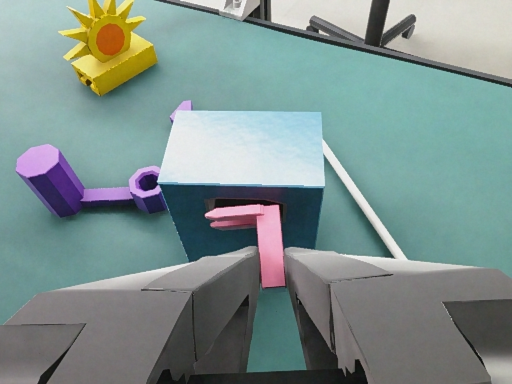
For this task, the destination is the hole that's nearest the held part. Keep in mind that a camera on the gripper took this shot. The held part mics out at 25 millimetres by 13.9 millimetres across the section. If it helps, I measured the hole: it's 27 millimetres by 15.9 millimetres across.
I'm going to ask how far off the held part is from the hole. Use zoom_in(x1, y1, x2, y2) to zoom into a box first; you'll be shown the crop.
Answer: zoom_in(130, 120, 300, 290)
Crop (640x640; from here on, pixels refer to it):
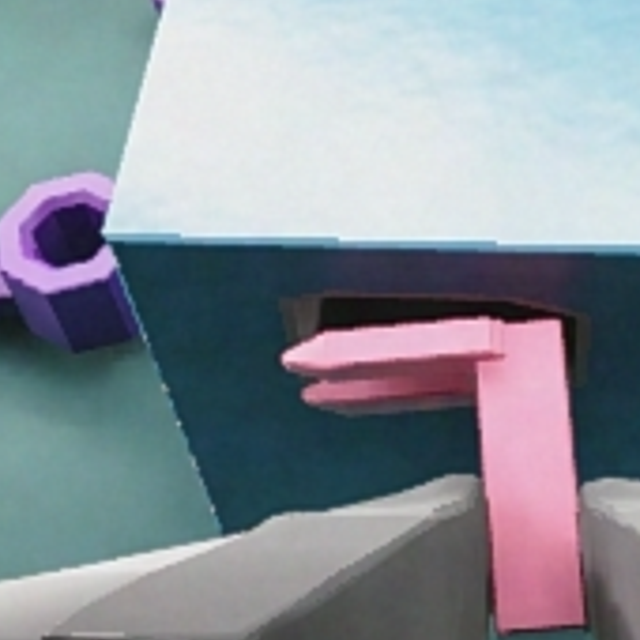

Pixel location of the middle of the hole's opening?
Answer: (437, 346)

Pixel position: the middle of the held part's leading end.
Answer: (427, 351)

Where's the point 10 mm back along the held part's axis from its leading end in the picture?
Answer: (432, 454)

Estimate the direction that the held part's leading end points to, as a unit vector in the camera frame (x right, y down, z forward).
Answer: [-0.06, -0.91, 0.41]

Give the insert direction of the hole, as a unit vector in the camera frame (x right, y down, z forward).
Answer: [0.07, -0.80, 0.60]

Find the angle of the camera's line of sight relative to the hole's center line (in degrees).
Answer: 56.3 degrees

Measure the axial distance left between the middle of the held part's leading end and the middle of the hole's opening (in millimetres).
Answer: 4.1 mm

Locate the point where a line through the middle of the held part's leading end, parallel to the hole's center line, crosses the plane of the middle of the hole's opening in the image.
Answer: (431, 315)

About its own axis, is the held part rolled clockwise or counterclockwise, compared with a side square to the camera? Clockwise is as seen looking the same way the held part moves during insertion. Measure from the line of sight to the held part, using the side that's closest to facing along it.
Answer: counterclockwise

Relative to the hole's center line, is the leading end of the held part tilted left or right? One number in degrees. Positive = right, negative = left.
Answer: -8.2

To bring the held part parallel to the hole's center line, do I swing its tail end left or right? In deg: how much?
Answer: left, 8.2 degrees

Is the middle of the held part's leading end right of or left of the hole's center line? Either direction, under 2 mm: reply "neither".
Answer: neither

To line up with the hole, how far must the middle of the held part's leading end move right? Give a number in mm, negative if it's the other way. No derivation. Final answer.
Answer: 0.9

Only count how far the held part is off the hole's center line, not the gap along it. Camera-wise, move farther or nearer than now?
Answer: Farther

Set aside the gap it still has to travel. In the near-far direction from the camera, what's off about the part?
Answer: It's too near the camera.

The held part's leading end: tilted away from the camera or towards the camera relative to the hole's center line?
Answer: towards
